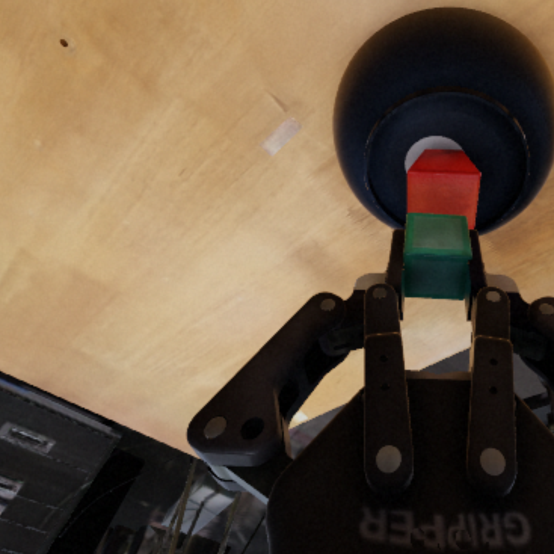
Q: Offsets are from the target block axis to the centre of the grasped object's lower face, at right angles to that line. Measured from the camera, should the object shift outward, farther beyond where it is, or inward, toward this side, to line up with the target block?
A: Outward
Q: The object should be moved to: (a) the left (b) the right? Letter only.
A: b
